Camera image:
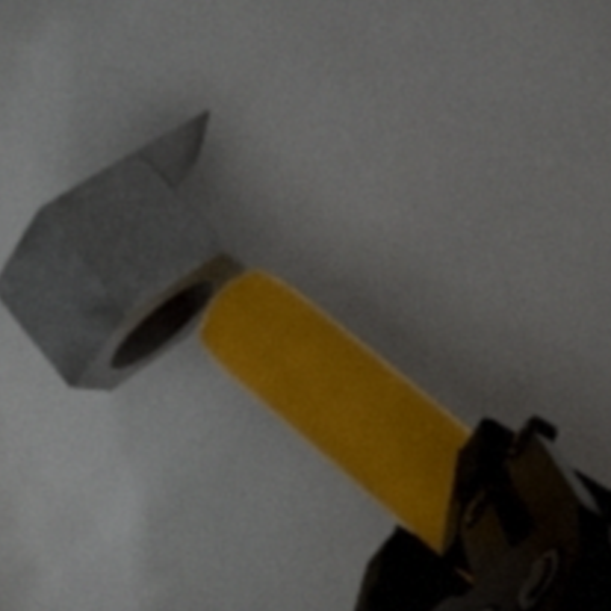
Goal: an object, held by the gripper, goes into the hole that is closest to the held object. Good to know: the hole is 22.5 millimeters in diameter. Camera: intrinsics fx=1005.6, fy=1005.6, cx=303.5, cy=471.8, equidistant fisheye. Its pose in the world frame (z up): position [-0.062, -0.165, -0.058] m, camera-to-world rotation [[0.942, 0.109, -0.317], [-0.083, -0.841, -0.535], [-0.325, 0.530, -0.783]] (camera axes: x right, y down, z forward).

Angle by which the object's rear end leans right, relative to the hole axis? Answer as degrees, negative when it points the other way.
+10
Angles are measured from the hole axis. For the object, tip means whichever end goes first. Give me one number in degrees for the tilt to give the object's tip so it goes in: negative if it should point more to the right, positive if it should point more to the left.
-10°
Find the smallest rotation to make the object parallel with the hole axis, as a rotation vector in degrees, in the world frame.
[0, -4, -9]
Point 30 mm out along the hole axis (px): (275, 459)
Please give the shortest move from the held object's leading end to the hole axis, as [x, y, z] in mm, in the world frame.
[-6.9, -5.2, 6.1]
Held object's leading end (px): (222, 299)
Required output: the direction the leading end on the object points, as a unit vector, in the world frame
[-0.82, 0.54, -0.18]
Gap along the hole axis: 3.4 mm
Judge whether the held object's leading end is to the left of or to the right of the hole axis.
Right
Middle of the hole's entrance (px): (162, 325)
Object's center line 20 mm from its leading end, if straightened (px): (298, 388)
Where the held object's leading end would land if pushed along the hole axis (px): (209, 285)
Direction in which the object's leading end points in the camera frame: [-0.76, -0.64, 0.11]
